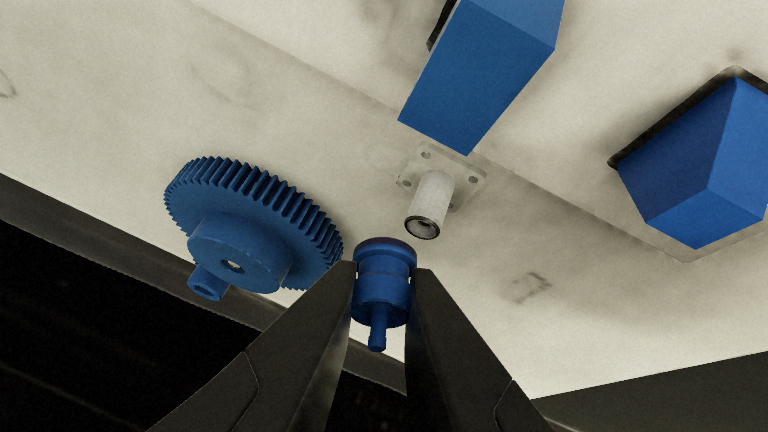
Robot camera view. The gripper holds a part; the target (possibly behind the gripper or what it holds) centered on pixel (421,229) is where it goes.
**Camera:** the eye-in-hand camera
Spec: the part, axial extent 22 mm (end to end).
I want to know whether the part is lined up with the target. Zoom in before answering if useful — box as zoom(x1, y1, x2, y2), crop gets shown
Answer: zoom(250, 180, 450, 380)
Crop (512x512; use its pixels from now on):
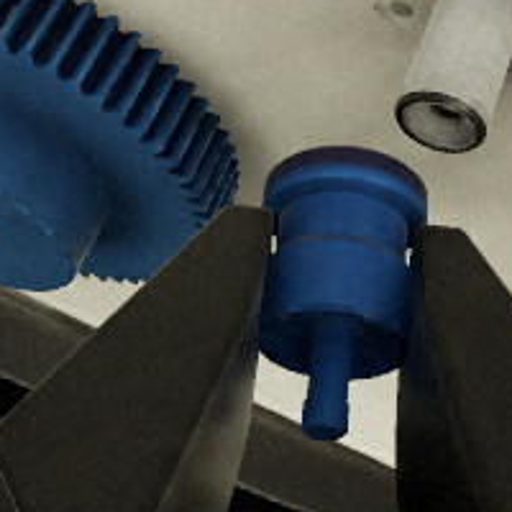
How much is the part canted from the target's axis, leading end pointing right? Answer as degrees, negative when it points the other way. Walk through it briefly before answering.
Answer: Leading end at [346, 190]
20 mm back along its center line: [326, 406]
If it were straight, that would be at [263, 398]
The difference has a component of 61.6 px right
At about 12.9 px/mm, that's 61.6 / 12.9 = 4.8 mm
Its rear end leans asin(4.8 / 20) = 14° that way, so its leading end points left
Final answer: -14
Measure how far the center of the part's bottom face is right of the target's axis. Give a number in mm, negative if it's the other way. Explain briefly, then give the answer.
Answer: Leading end at [346, 190], target at [438, 126]
Gap along the axis ≈ 7.0 mm
Pushed straight on, it lands at [371, 128]
Its miss has a component of 61.9 px left
Scale that way ≈ 11.18 px/mm
Offset = 61.9 / 11.18 = 5.5 mm
Final answer: -5.5
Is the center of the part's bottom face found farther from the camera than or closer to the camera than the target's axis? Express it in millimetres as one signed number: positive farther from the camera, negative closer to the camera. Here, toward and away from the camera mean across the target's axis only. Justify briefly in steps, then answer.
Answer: Leading end at [346, 190], target at [438, 126]
Gap along the axis ≈ 7.0 mm
Pushed straight on, it lands at [371, 128]
Its miss has a component of 25.5 px farther from the camera
Scale that way ≈ 6.09 px/mm
Offset = 25.5 / 6.09 = 4.2 mm
Final answer: +4.2
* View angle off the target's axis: 56 deg
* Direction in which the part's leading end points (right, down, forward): [0.08, -0.78, 0.62]
